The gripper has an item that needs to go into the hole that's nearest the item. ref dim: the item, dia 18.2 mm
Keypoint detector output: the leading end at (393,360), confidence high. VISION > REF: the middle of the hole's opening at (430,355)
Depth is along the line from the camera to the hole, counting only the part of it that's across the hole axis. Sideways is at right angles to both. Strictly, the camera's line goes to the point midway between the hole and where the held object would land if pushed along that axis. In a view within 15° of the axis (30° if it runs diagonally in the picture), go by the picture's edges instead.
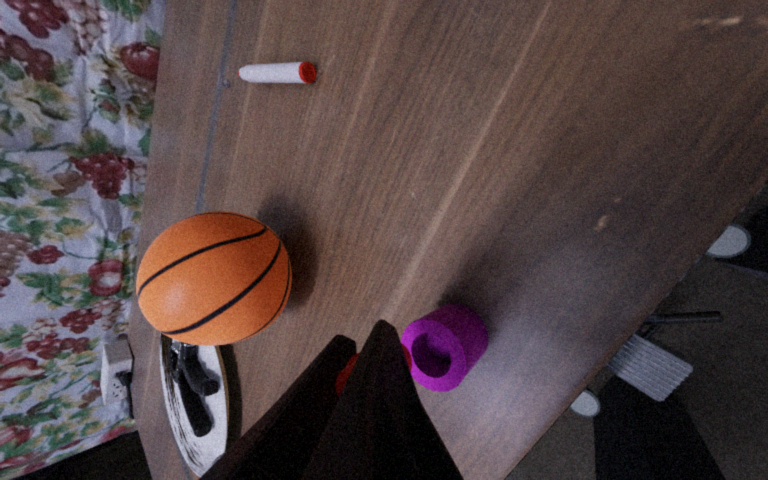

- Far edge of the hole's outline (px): (416,365)
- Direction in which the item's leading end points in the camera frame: [0.38, 0.18, 0.91]
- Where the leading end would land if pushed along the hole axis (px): (420,342)
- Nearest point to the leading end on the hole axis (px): (403,376)

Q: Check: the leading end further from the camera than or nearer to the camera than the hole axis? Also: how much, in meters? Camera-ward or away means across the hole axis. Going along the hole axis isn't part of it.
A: Further, 0.0003 m

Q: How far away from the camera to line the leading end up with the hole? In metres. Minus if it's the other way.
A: -0.0003

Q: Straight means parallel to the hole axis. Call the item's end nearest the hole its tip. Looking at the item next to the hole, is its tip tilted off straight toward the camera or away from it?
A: Its tip is tilted off away from the camera.
